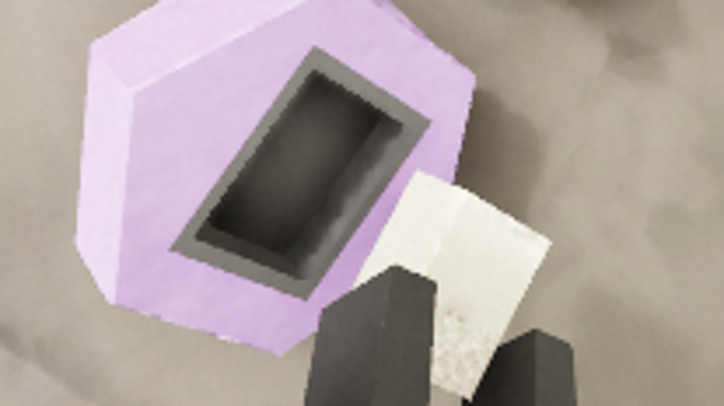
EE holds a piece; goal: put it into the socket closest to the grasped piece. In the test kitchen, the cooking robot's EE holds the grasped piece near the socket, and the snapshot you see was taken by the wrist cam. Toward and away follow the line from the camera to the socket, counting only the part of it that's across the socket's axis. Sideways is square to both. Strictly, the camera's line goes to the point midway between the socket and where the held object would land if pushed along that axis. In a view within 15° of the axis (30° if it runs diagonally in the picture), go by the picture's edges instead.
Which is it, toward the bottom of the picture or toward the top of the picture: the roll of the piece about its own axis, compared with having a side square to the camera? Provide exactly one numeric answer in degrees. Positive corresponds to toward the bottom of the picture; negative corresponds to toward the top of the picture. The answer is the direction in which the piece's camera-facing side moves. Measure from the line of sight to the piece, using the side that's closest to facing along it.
2
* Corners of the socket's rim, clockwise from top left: (313, 68), (414, 130), (307, 282), (192, 238)
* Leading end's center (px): (418, 268)
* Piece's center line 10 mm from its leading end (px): (455, 289)
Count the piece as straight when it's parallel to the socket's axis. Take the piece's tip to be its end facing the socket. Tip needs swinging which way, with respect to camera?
Toward the camera.
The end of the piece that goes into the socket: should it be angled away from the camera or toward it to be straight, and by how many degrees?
Toward the camera, 13°
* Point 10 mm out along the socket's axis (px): (342, 213)
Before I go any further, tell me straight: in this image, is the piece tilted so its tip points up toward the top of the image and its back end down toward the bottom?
No
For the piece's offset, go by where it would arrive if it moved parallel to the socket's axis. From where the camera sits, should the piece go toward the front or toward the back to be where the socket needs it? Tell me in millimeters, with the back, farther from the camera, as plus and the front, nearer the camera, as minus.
-11.9 mm
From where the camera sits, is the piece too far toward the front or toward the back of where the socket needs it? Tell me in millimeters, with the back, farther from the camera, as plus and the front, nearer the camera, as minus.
+11.9 mm
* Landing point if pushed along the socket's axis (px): (361, 213)
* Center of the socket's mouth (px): (310, 181)
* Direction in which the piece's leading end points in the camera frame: [-0.59, -0.15, 0.79]
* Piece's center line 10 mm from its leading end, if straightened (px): (457, 306)
